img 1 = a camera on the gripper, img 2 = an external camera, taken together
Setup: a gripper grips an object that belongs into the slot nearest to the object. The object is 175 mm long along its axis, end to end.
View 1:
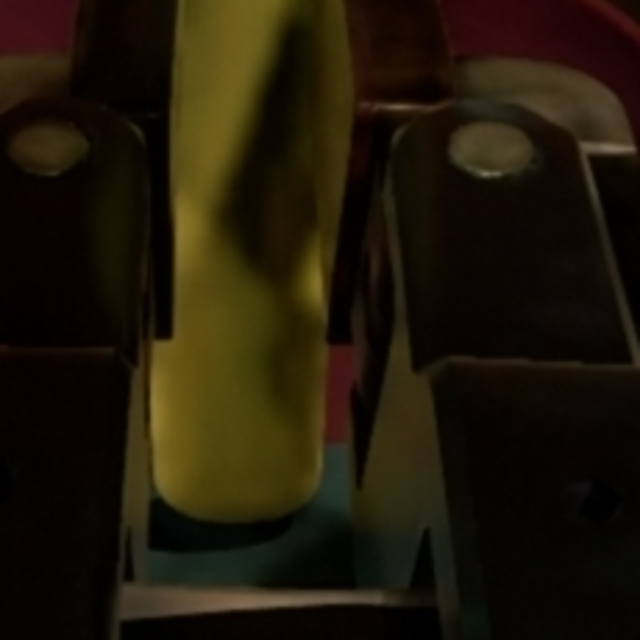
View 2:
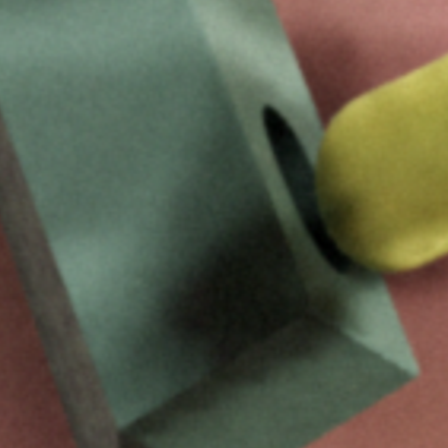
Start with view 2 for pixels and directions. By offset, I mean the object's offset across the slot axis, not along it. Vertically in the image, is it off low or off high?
Low

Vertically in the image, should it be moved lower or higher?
Higher

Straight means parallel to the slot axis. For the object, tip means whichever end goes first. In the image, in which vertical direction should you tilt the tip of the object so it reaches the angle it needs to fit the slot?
Down

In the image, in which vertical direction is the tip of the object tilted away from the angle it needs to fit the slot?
Up

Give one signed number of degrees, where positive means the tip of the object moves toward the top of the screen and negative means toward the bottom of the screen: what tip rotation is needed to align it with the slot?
-7

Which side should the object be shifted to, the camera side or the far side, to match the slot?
The far side, 1.9 mm.
